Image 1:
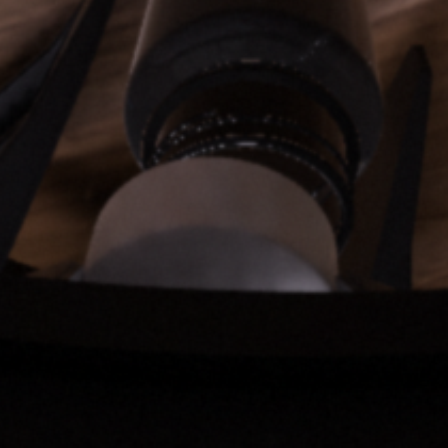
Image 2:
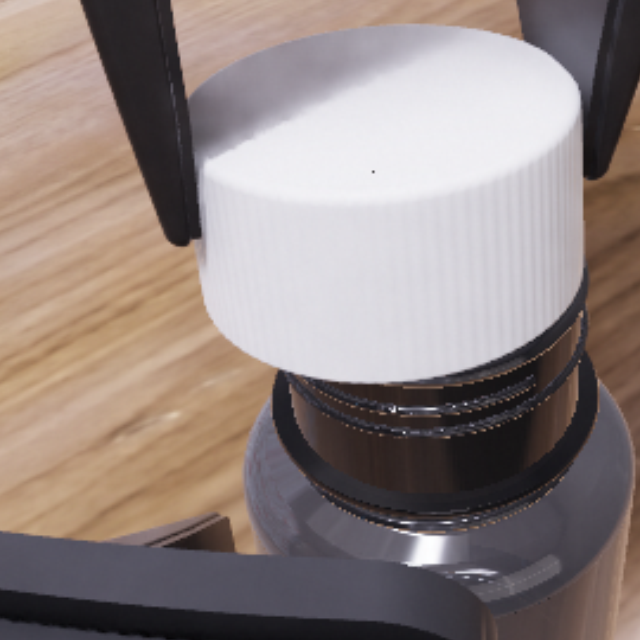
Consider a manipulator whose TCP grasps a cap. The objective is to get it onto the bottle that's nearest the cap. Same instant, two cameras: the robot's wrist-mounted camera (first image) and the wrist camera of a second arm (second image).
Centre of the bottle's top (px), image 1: (246, 223)
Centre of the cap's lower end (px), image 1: (213, 255)
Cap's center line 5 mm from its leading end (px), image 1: (211, 274)
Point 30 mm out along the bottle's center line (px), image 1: (238, 359)
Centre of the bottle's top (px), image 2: (428, 266)
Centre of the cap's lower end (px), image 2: (392, 266)
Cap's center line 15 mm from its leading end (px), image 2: (379, 130)
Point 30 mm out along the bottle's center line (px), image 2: (416, 3)
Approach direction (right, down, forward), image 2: [0.04, 0.89, 0.45]
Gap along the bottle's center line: 4 mm
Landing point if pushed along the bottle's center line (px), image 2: (394, 298)
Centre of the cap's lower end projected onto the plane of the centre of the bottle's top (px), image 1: (215, 239)
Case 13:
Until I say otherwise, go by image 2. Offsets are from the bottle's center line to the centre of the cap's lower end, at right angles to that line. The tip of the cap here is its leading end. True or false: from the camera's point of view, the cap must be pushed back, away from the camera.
True
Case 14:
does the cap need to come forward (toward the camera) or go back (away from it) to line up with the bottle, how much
back, 5 mm
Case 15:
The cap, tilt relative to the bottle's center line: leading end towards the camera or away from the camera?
Towards
